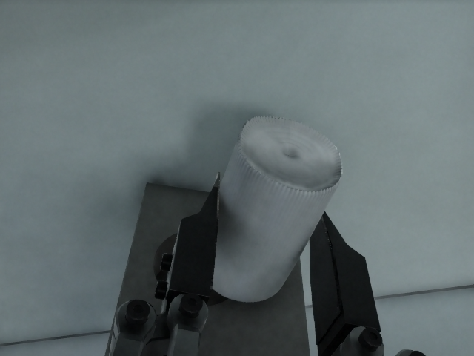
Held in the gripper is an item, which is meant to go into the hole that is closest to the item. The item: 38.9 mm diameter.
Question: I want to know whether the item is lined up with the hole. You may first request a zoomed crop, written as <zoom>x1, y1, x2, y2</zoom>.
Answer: <zoom>70, 60, 360, 350</zoom>
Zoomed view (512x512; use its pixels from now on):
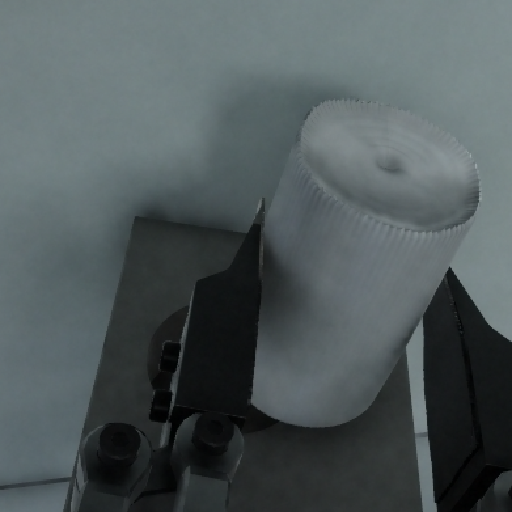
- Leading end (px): (301,359)
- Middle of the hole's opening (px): (228,362)
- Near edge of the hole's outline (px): (206,430)
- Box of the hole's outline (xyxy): [147, 299, 307, 434]
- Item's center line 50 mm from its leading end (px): (369,208)
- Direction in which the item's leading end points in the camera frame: [-0.26, 0.71, 0.66]
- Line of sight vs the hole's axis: 38 degrees
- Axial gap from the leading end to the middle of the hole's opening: 8 mm
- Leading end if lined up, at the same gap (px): (233,341)
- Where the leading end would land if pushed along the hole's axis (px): (295,379)
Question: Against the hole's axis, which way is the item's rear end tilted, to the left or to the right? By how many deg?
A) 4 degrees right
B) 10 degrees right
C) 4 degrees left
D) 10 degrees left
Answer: A
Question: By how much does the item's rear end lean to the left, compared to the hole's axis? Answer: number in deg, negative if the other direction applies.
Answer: -4
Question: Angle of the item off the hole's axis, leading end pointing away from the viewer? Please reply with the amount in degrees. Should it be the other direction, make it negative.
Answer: 0
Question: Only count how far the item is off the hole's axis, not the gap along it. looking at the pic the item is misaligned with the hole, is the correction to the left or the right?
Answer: to the left
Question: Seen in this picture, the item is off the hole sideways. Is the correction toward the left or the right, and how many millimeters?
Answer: Toward the left, 17 mm
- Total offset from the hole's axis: 17 mm
